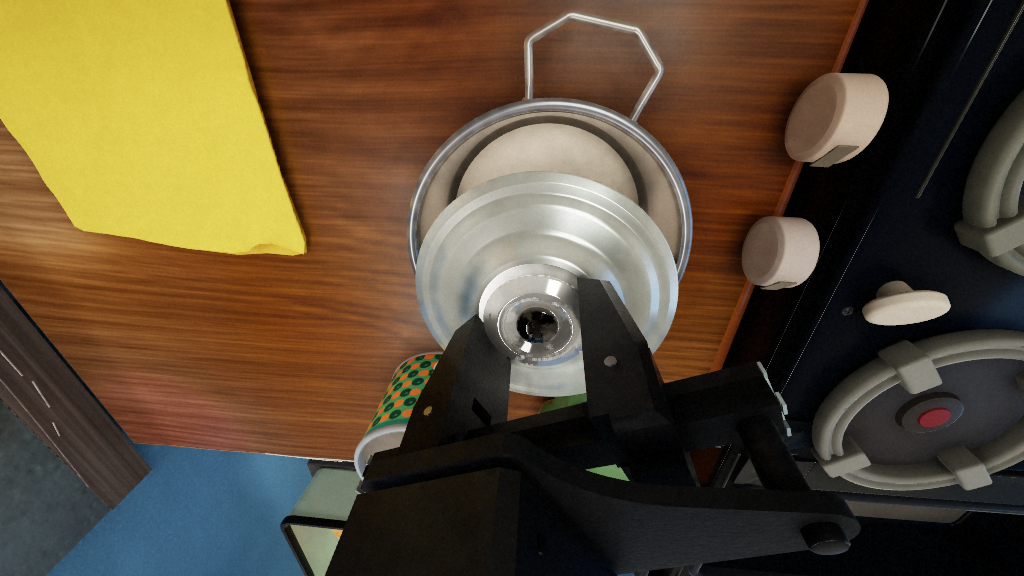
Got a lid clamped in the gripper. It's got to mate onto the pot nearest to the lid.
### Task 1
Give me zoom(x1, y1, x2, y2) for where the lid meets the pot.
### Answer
zoom(330, 20, 860, 550)
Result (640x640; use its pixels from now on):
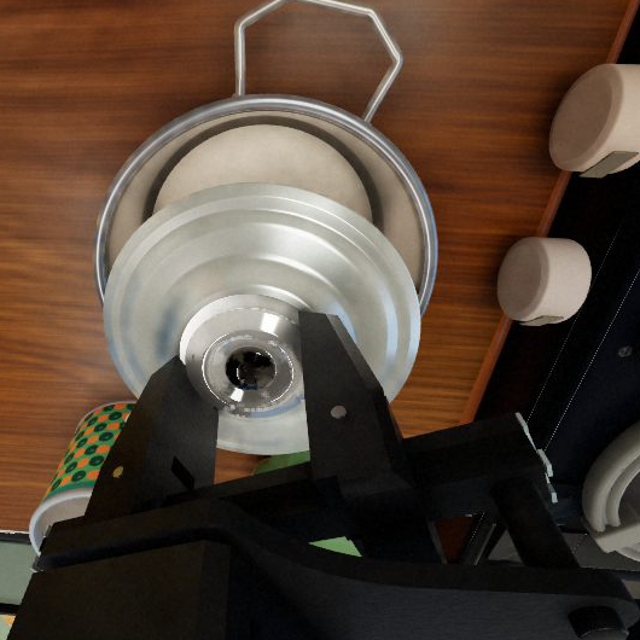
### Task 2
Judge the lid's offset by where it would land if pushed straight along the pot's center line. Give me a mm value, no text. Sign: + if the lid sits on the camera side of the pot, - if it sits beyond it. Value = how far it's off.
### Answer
-14.7
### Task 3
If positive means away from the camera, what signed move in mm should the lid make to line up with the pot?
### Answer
-14.7 mm
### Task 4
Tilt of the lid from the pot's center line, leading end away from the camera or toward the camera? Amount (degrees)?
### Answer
0°
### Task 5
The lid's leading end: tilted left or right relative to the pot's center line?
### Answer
right
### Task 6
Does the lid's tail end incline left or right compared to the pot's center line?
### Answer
left
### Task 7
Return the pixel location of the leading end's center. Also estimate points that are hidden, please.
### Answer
(254,338)
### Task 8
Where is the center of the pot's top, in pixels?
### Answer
(259,284)
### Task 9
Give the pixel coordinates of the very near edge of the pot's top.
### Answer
(261,92)
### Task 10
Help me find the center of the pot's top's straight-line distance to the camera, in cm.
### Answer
13.1 cm
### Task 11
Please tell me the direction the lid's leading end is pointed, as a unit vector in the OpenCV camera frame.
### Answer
[0.14, -0.50, 0.85]
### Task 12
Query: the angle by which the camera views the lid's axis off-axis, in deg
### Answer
32°
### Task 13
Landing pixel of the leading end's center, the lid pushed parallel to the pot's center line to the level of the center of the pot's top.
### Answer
(254,327)
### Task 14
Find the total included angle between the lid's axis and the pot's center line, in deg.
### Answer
4°
